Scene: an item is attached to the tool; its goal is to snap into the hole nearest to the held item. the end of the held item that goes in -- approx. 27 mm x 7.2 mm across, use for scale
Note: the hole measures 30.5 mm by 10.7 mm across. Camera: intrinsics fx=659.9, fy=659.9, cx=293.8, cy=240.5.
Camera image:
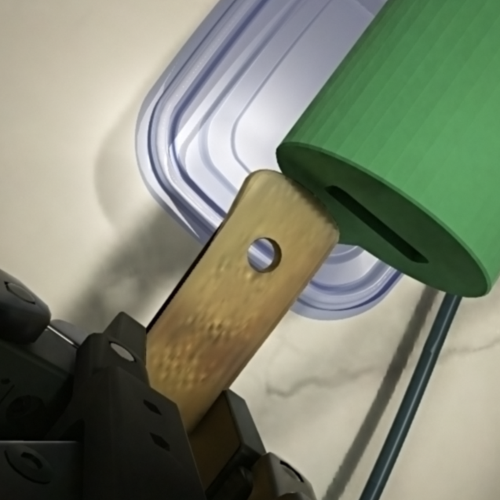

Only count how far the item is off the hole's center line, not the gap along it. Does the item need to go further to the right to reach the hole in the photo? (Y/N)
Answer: Y

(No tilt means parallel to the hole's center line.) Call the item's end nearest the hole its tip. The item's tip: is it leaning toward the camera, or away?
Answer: toward

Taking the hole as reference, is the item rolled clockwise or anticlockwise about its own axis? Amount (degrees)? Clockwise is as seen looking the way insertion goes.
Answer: 0 degrees

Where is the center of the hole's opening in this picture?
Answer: [376, 225]

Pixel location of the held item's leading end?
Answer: [306, 189]

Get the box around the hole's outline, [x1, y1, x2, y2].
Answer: [321, 184, 433, 263]

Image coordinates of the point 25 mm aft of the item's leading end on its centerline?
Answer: [245, 273]

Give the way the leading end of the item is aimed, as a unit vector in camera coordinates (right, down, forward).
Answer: [0.59, -0.80, 0.13]

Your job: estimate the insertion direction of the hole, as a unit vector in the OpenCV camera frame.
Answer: [0.58, -0.80, 0.17]

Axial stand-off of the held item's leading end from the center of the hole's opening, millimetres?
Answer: 2.6 mm

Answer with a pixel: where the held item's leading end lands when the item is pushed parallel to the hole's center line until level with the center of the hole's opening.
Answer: [313, 181]

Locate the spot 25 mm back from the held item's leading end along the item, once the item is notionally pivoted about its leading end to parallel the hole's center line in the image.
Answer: [246, 273]
